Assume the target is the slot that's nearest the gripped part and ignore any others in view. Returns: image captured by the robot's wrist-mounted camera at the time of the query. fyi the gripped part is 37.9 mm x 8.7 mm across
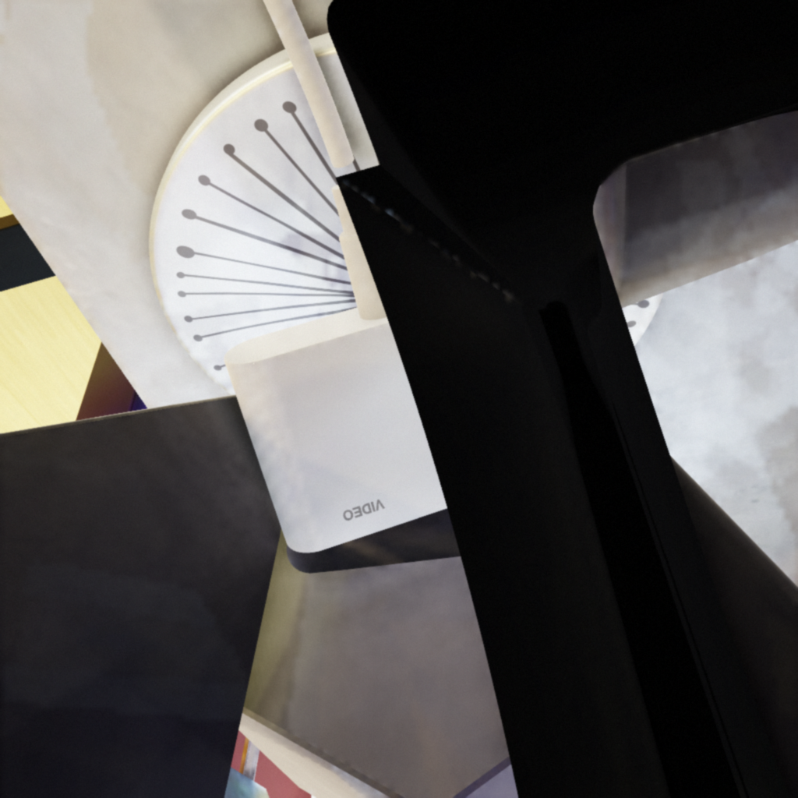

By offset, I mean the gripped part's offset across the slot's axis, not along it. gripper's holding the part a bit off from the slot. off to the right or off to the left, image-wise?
to the right

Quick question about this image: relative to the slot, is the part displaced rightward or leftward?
It's displaced rightward.

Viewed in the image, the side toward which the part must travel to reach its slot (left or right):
Left

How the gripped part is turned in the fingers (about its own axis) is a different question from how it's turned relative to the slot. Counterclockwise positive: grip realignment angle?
-22.6°

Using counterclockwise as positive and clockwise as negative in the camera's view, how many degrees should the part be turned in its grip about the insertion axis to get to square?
-22.6°

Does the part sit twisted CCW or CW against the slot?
It sits twisted 18.9° CCW.

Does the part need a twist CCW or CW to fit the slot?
It needs an 18.9° twist CW.

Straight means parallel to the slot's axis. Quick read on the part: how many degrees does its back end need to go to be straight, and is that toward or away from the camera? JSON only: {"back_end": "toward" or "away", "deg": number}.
{"back_end": "toward", "deg": 22.4}

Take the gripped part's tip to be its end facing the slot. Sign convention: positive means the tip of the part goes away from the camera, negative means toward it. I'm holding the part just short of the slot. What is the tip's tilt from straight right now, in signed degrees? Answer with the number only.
-22.4

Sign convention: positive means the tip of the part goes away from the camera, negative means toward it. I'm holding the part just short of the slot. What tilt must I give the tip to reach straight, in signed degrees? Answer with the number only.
22.4
